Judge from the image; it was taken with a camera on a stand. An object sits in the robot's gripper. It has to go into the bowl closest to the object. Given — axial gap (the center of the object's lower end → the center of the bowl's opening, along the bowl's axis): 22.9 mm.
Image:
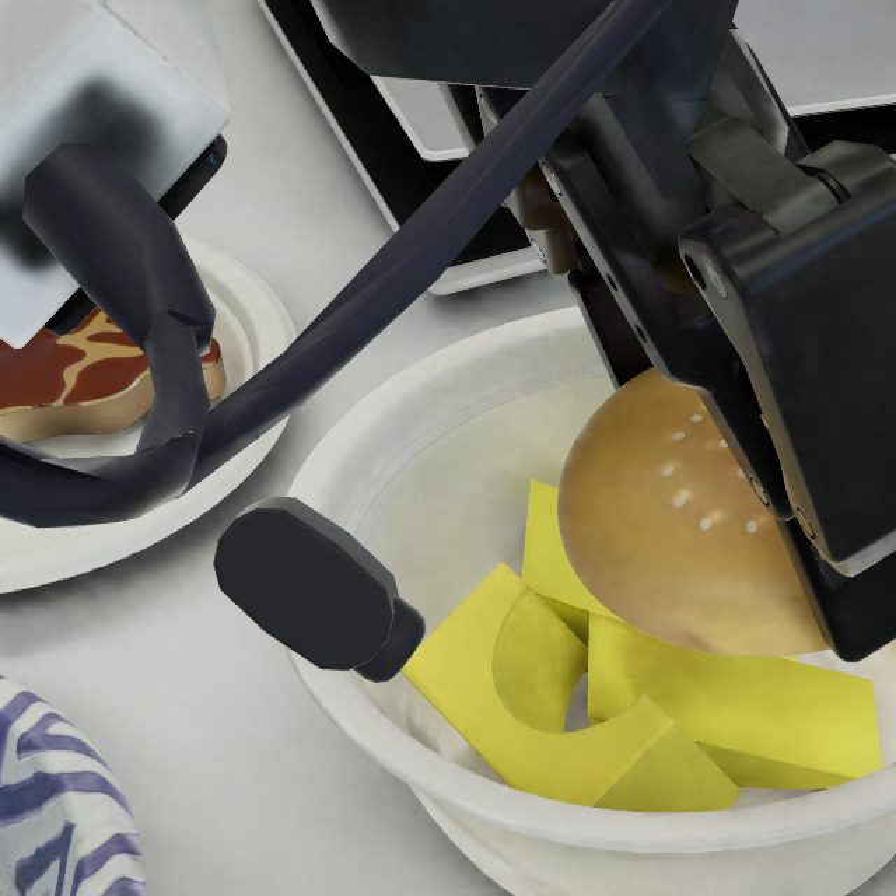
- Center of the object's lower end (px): (767, 509)
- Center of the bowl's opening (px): (667, 534)
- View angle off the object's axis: 47.3 degrees
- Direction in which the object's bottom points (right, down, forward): [0.11, 0.75, 0.65]
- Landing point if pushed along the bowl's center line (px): (765, 602)
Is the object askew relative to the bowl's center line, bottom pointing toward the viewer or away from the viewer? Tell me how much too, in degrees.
Away, 1.5 degrees
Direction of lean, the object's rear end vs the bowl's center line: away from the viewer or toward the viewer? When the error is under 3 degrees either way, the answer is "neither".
neither
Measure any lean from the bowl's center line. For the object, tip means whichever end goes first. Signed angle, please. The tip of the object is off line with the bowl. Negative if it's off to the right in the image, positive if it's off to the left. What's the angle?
-2.3°
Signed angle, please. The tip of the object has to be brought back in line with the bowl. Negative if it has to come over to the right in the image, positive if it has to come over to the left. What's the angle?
2.3°
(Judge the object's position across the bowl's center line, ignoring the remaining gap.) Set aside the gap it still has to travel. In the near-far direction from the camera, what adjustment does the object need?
Move it farther from the camera.
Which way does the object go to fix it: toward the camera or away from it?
Away from the camera, 18.6 mm.
